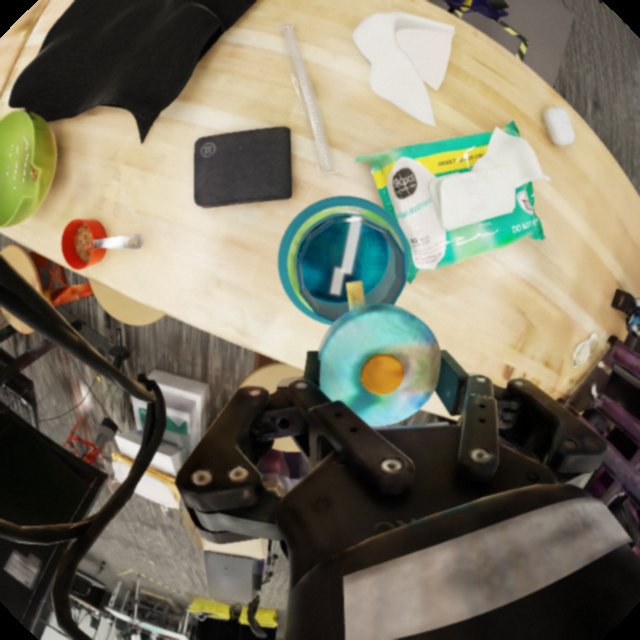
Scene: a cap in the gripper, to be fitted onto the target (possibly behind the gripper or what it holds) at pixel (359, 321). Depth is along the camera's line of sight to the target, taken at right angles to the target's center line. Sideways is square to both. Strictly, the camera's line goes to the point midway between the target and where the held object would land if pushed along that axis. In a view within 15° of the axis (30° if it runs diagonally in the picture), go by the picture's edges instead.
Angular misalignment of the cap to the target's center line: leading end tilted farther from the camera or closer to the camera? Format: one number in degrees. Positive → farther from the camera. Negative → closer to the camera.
7
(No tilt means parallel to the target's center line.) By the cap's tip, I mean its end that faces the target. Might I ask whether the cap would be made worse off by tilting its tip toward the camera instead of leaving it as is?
No
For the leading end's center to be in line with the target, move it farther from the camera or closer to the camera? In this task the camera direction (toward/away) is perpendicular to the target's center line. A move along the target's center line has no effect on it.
closer
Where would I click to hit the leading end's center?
x=376, y=362
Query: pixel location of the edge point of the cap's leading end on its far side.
x=396, y=409
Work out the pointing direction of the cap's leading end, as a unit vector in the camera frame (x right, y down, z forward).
[0.01, -0.21, 0.98]
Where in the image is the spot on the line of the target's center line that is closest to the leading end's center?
x=361, y=325
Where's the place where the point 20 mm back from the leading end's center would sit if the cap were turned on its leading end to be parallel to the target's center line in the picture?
x=384, y=380
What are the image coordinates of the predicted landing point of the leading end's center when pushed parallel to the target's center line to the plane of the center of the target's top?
x=374, y=357
